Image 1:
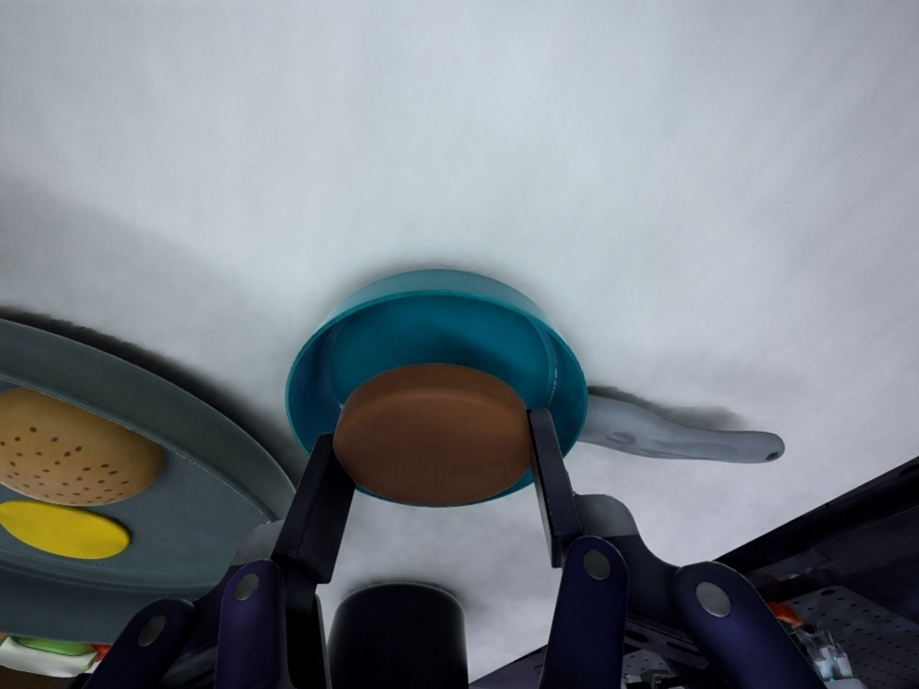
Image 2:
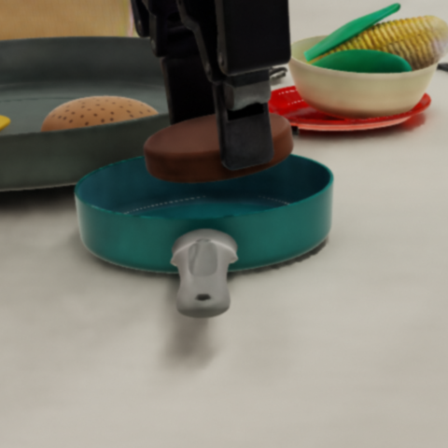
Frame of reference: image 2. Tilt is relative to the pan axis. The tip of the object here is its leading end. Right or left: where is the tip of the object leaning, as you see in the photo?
right
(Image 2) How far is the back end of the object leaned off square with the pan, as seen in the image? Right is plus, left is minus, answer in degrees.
-6°
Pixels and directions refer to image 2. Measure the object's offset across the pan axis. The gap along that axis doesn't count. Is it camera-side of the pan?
No.
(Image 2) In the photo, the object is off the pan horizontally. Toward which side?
The right side
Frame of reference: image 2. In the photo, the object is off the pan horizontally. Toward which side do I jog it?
The left side
